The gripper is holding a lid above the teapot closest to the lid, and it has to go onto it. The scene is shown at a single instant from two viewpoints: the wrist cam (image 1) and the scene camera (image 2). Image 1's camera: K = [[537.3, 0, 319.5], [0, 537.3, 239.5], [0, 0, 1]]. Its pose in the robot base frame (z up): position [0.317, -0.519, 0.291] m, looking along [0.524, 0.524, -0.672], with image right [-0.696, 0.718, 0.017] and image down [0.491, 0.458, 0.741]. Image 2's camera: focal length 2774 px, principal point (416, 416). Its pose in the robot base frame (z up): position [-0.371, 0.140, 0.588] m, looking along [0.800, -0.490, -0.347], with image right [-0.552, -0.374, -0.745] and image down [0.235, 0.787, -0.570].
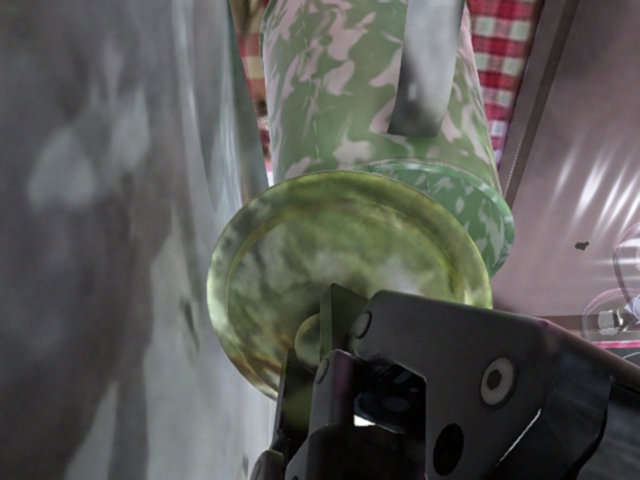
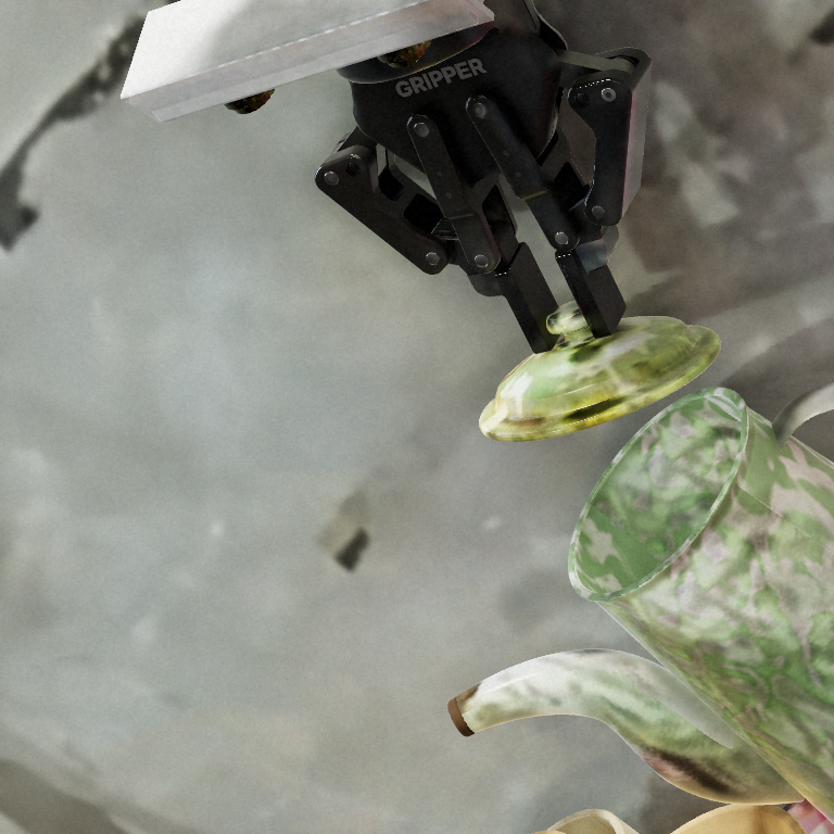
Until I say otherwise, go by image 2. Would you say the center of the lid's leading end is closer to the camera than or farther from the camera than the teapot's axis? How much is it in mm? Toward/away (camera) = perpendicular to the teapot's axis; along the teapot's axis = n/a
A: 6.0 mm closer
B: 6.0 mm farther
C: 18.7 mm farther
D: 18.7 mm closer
C

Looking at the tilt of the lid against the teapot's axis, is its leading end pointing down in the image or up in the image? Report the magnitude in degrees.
30 degrees down

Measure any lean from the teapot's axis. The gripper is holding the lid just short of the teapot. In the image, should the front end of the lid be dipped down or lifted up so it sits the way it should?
up

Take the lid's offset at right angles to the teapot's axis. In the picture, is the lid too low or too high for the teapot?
It's too high in the picture.

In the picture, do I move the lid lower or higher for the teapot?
Move it lower in the picture.
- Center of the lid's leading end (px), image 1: (344, 304)
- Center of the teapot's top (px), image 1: (392, 252)
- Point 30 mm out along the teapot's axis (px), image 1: (401, 313)
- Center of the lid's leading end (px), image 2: (601, 387)
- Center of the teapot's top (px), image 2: (655, 491)
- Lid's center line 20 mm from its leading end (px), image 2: (583, 338)
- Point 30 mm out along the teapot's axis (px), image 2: (597, 445)
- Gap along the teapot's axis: 35.5 mm
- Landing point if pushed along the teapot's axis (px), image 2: (668, 440)
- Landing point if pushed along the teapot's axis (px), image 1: (340, 230)

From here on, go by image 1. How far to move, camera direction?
16.5 mm away from the camera.

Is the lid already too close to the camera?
Yes

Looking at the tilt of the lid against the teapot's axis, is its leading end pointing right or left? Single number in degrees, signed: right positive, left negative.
6
